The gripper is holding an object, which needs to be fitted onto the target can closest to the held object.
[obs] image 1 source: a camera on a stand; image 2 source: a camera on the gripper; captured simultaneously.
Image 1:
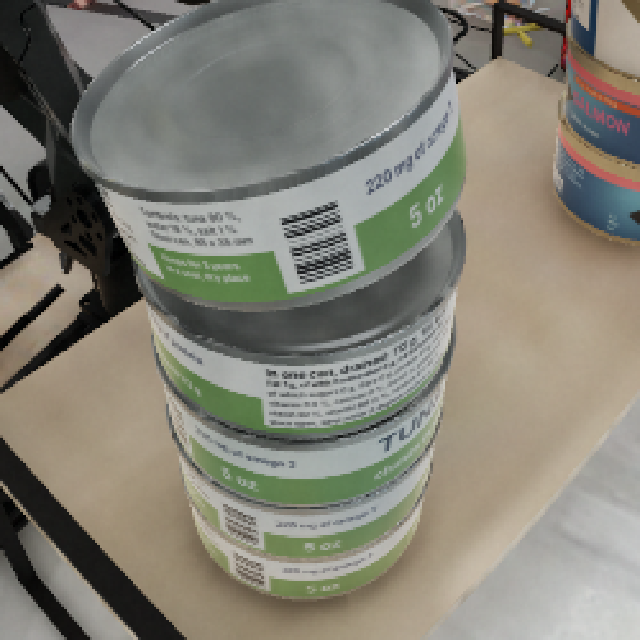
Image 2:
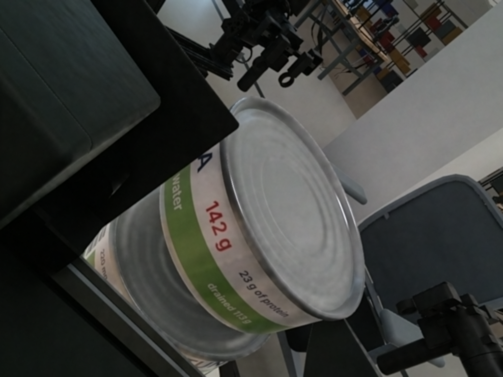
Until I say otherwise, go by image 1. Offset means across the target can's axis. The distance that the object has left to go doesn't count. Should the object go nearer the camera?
No

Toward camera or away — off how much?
4.4 mm toward the camera.

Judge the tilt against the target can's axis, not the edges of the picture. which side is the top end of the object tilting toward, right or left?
left

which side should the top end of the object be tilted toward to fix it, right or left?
right

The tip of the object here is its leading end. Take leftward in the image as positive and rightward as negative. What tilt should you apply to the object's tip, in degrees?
11°
